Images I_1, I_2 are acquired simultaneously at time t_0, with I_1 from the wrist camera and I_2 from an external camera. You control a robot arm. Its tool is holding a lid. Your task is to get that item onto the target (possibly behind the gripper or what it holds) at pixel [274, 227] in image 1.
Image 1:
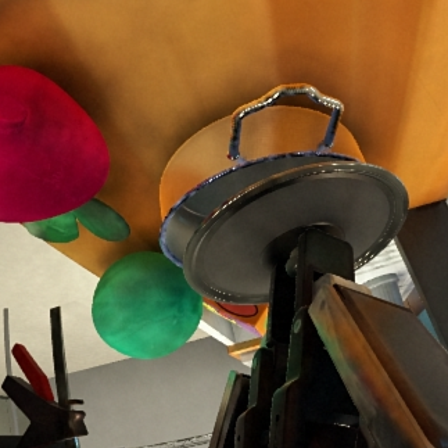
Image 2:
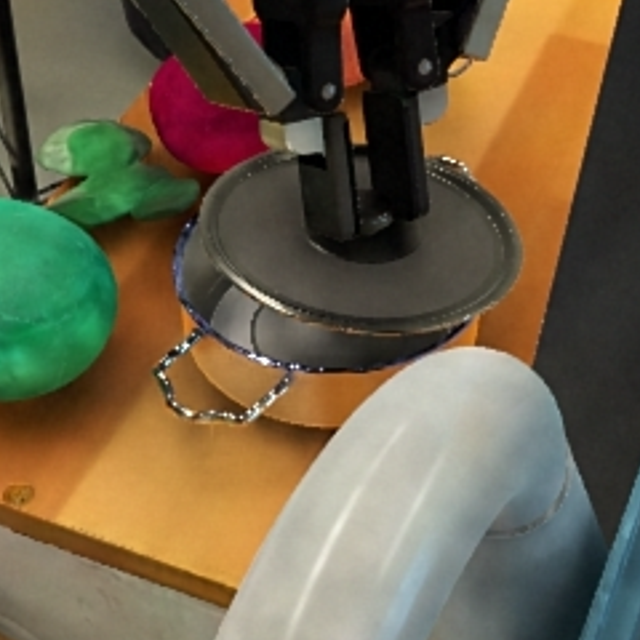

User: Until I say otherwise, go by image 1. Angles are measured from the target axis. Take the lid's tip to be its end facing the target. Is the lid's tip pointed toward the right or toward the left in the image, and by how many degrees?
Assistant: Toward the left, 3°
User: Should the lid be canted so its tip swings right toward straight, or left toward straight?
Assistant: Right
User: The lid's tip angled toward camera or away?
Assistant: away
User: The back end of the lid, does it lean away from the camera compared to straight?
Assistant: No
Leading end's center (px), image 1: (299, 243)
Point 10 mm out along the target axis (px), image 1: (279, 247)
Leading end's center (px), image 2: (359, 235)
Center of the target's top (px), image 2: (331, 260)
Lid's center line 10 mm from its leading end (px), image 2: (363, 208)
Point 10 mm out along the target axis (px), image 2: (331, 235)
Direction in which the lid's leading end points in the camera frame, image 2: [-0.06, 0.78, 0.63]
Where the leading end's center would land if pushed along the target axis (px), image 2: (358, 264)
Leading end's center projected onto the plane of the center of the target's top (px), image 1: (292, 220)
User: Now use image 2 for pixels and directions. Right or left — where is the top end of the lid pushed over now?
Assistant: It is pushed over to the right.
